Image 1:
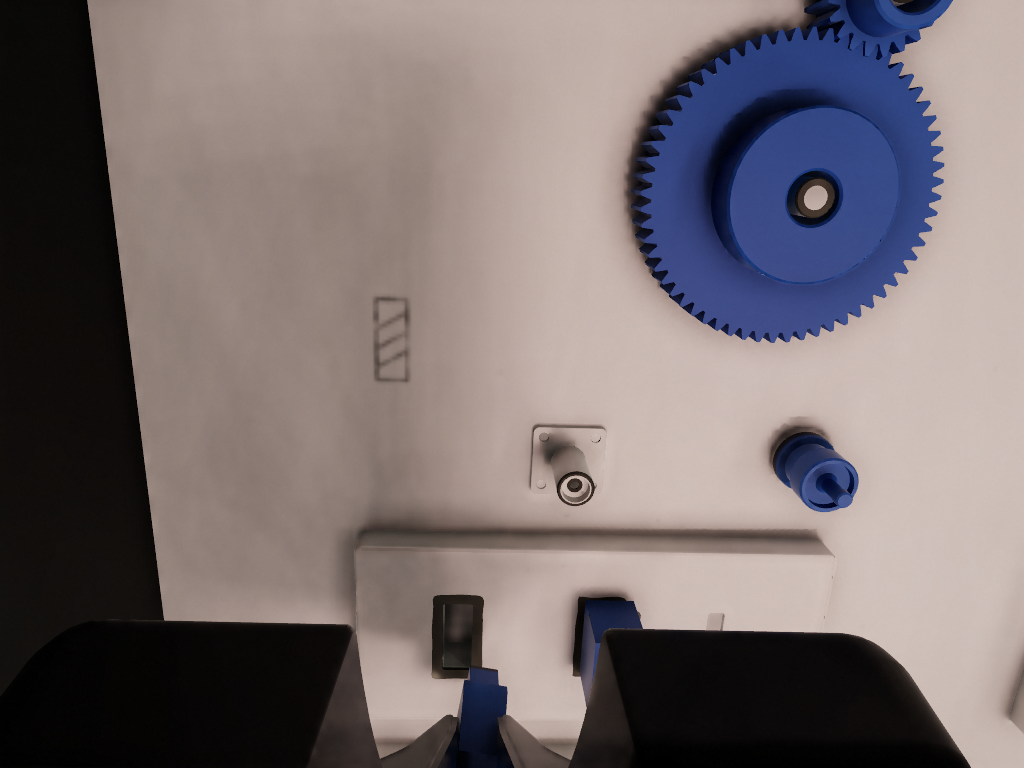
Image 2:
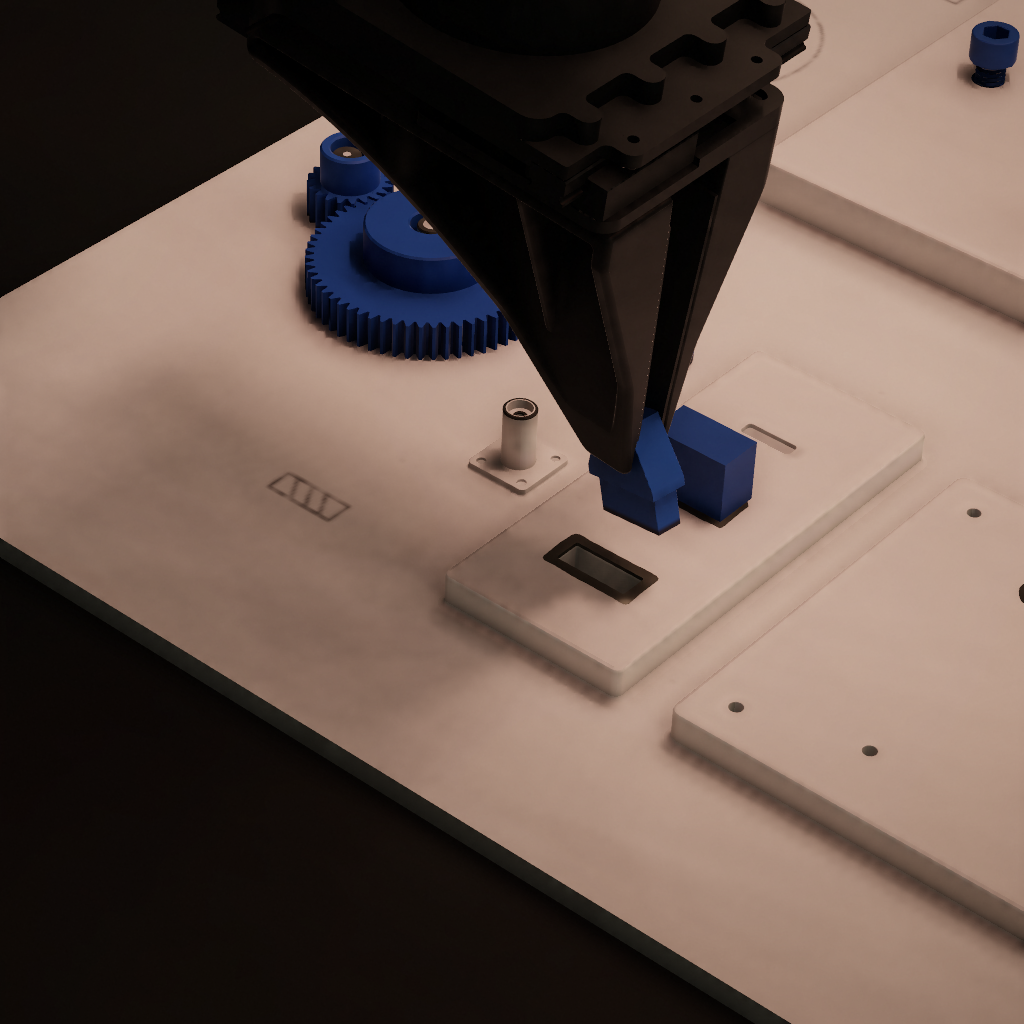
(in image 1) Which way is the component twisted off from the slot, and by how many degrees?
Clockwise, 9.3°
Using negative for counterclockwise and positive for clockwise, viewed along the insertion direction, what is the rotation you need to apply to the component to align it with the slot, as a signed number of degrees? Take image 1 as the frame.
-9.3°
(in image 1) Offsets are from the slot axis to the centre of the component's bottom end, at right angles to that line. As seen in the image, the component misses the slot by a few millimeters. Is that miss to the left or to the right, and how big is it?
To the right, 5.1 mm
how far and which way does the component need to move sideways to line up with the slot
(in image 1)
5.1 mm left
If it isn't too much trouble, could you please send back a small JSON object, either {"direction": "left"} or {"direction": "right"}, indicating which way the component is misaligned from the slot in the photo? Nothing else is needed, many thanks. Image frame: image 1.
{"direction": "right"}
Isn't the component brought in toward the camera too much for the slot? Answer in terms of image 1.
No
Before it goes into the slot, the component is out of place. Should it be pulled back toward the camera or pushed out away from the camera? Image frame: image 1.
Pulled back
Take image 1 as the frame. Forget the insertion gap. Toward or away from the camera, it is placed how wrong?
Too far away from the camera
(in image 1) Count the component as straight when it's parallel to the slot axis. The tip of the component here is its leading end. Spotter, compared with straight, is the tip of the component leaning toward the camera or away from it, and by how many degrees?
Away from the camera, 12.5°
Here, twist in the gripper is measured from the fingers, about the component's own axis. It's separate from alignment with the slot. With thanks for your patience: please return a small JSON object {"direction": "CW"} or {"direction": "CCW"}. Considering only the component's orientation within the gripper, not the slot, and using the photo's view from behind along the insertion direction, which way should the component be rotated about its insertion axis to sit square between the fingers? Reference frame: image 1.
{"direction": "CCW"}
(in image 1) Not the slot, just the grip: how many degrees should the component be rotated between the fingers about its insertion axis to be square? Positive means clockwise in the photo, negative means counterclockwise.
-9.2°
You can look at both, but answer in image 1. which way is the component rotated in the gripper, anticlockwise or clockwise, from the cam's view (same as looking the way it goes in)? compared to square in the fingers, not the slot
clockwise
